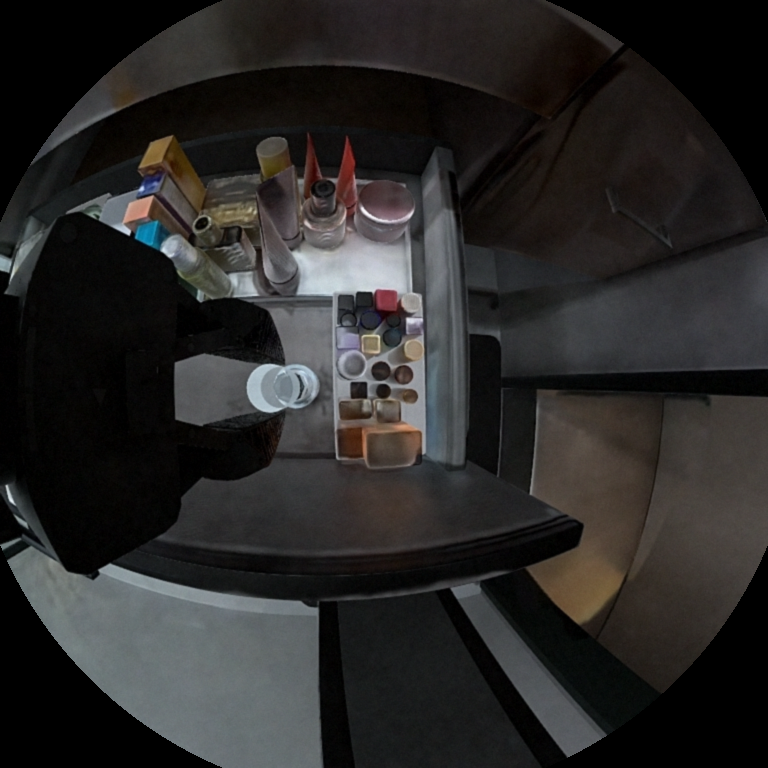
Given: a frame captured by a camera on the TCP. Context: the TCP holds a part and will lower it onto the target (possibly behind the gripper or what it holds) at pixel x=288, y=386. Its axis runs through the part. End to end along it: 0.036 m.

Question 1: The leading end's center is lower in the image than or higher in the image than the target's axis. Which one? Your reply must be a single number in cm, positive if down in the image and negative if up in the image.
0.02
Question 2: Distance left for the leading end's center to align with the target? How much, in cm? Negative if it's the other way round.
-0.47
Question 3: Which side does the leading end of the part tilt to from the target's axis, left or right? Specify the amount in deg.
Right, 1°
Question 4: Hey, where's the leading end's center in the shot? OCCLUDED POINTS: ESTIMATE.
(280, 387)
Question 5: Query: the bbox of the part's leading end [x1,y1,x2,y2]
[260, 367, 300, 407]
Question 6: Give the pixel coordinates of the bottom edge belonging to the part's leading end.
(280, 408)
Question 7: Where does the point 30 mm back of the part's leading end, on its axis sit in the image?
(271, 388)
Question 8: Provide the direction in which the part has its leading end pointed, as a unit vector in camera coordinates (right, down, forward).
[-0.16, 0.00, 0.99]
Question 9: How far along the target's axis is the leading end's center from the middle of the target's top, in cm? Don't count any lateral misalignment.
Can't tell exactly from nearly end-on: probably 0.50 to 2.90 cm. A side view would help.
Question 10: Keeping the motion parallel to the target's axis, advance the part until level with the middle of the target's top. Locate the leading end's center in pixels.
(282, 387)
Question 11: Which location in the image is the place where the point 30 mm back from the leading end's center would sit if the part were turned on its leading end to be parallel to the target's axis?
(271, 388)
